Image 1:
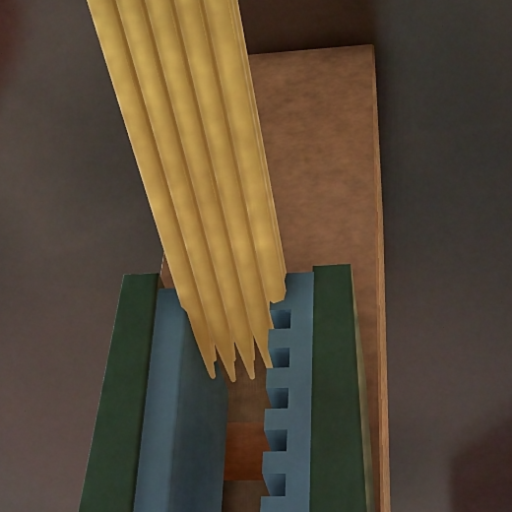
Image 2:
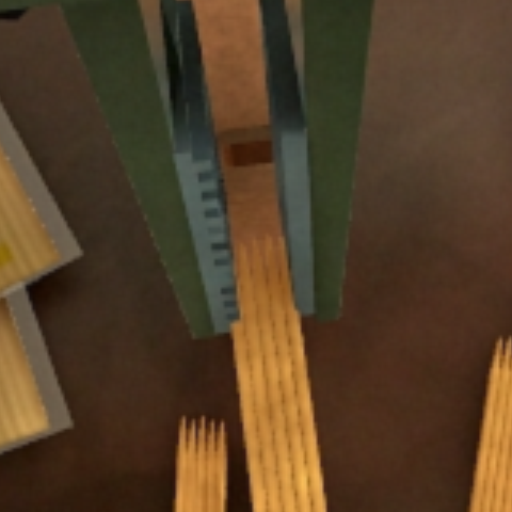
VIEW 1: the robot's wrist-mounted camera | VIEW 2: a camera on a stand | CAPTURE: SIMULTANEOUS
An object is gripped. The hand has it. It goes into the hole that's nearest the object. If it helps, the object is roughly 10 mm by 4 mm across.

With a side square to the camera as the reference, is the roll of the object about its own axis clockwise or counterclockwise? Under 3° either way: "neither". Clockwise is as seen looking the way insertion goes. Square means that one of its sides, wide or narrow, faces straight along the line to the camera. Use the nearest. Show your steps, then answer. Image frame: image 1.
Across its leading end, its midline runs from [212, 374] to [296, 370]
Square to the camera, that would run from [212, 382] to [295, 362]
So it's rolled about 14° clockwise
So: clockwise

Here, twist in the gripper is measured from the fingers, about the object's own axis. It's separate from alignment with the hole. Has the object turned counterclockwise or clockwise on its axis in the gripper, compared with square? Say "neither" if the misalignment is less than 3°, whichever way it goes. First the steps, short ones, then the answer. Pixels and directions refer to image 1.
Across its leading end, its midline runs from [212, 374] to [296, 370]
Square in the fingers, that would run from [212, 373] to [296, 371]
So it's rolled about 1° counterclockwise
So: neither

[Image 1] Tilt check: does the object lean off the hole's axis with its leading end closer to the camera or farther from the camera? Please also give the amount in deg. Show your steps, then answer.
If it were straight, the object would be seen about 37° from end-on
It's seen about 37° from end-on
Its back end leans 37 - 37 = 0°
So: 0°

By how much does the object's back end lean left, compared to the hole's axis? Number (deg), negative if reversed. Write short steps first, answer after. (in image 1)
Leading end at [253, 372]
30 mm back along its center line: [202, 158]
If it were straight, that would be at [205, 157]
The difference has a component of 3.5 px left
At about 12.29 px/mm, that's 3.5 / 12.29 = 0.3 mm
Its back end leans asin(0.3 / 30) = 1° that way, so its leading end points right
So: 1

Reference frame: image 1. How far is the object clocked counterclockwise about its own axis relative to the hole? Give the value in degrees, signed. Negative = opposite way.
1

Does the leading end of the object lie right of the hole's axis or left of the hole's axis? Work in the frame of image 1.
right

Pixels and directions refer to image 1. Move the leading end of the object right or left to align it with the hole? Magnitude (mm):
left, 3.8 mm
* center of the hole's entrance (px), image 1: [236, 450]
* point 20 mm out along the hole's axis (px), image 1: [207, 344]
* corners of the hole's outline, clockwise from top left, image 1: [181, 423], [297, 421], [295, 480], [174, 480]
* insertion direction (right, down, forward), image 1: [0.18, 0.63, 0.76]
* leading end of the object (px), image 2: [254, 239]
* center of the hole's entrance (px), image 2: [268, 151]
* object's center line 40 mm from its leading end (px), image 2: [288, 501]
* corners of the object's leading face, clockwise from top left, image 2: [224, 239], [282, 231], [283, 238], [226, 246]
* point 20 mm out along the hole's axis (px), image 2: [283, 271]
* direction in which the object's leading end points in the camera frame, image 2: [-0.13, -0.94, 0.33]
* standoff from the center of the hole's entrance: 13.9 mm
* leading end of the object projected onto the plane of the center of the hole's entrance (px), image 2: [244, 157]
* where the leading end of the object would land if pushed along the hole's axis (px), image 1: [269, 443]

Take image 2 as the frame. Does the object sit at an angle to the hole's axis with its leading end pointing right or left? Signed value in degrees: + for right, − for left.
-1

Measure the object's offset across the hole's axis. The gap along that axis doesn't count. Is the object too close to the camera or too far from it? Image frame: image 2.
Too far

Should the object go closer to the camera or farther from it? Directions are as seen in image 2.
Closer
